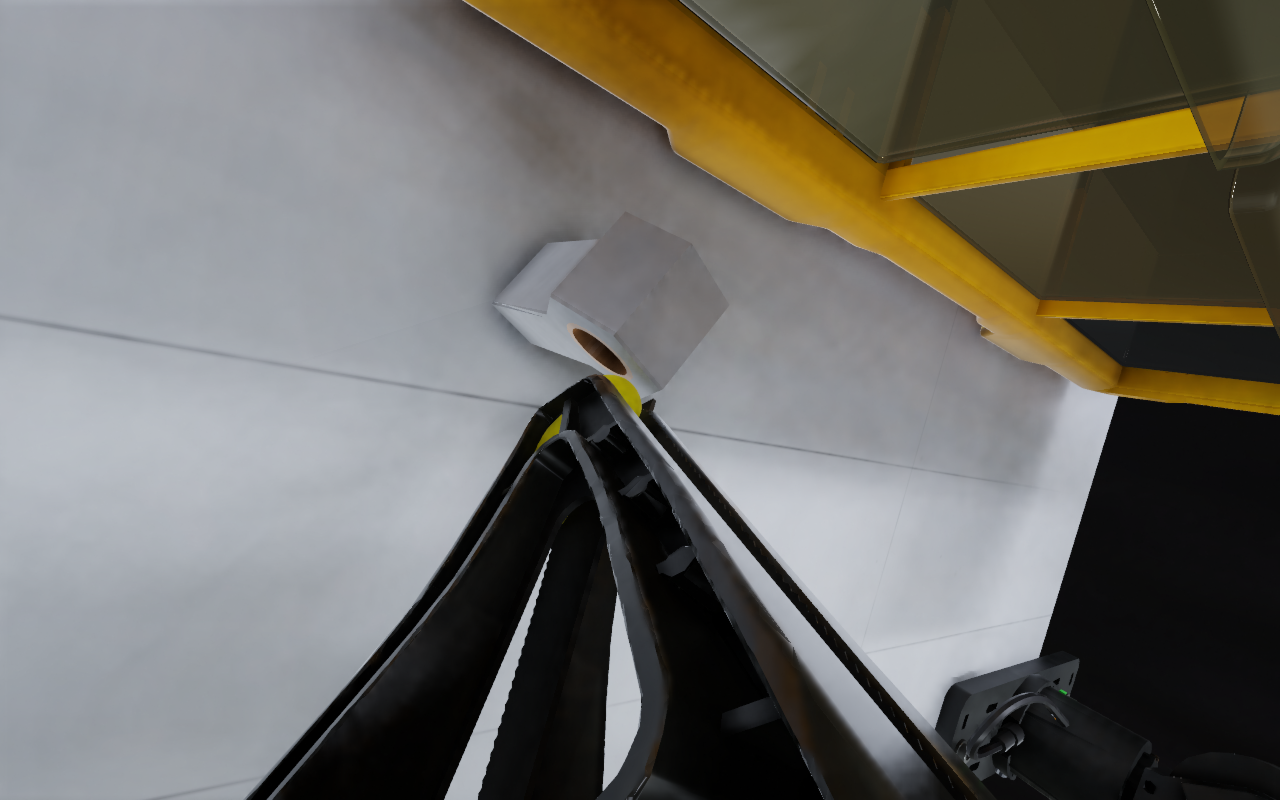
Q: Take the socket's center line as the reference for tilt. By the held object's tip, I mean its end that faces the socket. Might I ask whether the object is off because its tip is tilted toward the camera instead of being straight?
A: Yes
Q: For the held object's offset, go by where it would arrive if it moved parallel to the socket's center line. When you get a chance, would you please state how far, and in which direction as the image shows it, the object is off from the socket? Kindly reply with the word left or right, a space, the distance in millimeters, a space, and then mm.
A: right 7.1 mm
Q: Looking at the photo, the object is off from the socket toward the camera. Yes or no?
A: Yes
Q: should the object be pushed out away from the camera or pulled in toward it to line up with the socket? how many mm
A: pushed out away from the camera, 6.1 mm
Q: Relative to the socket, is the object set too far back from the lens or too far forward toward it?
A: Too far forward toward the lens, 6.1 mm.
